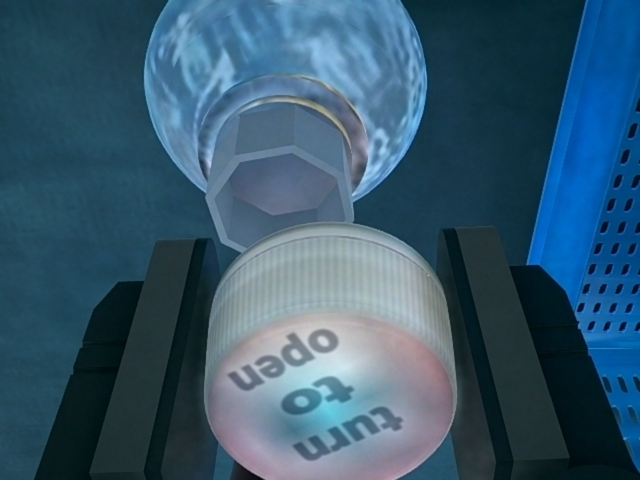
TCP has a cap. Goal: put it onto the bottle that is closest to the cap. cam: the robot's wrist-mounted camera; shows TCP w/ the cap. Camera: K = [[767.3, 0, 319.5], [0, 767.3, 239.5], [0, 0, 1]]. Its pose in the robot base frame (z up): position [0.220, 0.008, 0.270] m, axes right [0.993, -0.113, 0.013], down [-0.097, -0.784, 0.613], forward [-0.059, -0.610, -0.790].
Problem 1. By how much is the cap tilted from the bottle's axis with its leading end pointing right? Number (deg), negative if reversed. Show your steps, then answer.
Leading end at (329, 321)
10 mm back along its center line: (330, 372)
If it were straight, that would be at (331, 378)
The difference has a component of 1.7 px left
At about 8.23 px/mm, that's 1.7 / 8.23 = 0.2 mm
Its back end leans asin(0.2 / 10) = 1° that way, so its leading end points right
Answer: 1
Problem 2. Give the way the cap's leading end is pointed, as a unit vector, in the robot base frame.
[0.01, -0.10, -0.99]
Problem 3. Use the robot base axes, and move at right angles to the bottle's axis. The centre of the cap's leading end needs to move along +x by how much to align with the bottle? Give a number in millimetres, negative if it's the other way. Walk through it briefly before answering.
Move right ≈ -7.4 mm, along [0.99, -0.13, 0.00]
Move farther from the camera ≈ 5.7 mm, along [-0.13, -0.99, 0.00]
x: -7.4 × 0.99 + 5.7 × -0.13 = -8.1 mm
Answer: -8.1
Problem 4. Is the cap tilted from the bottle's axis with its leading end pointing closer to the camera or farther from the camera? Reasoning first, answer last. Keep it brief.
Leading end at (329, 321)
10 mm back along its center line: (330, 372)
If it were straight, that would be at (331, 378)
The difference has a component of 5.5 px closer to the camera
At about 5.62 px/mm, that's 5.5 / 5.62 = 1.0 mm
Its back end leans asin(1.0 / 10) = 6° that way, so its leading end points farther from the camera
Answer: farther
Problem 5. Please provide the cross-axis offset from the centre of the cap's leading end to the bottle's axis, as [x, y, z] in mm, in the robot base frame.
[-8.1, -4.7, 0.0]
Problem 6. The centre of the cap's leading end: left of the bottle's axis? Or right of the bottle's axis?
right
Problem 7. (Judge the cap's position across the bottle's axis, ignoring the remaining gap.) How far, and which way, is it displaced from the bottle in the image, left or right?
7.4 mm right
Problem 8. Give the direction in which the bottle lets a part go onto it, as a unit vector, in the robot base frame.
[0.00, 0.00, -1.00]
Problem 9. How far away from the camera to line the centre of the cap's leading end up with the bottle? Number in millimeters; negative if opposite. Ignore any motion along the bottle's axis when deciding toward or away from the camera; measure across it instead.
5.7
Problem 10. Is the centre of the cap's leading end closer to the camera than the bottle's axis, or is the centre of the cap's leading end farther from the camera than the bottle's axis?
closer
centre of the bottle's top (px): (280, 209)
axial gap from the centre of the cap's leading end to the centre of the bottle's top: 33.4 mm
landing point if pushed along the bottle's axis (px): (325, 181)
